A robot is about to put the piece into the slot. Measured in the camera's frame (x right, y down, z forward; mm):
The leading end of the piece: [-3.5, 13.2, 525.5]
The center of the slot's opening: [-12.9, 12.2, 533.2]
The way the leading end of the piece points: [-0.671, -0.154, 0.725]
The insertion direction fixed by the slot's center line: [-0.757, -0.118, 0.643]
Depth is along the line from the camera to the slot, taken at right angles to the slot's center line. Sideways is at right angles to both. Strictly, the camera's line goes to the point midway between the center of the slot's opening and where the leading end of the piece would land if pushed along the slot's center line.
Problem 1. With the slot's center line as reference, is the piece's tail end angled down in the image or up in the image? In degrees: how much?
down, 3.0°
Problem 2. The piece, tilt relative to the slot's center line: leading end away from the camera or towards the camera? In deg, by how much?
away, 6.4°
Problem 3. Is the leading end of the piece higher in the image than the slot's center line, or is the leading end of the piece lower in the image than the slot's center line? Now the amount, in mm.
0 mm
